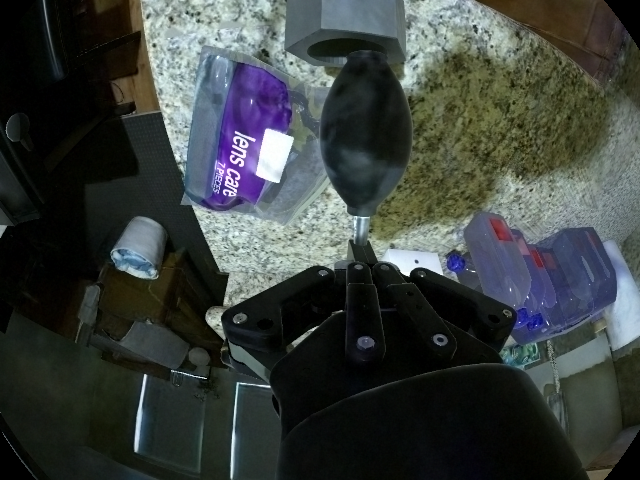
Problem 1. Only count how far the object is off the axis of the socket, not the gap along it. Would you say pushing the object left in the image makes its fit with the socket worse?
No
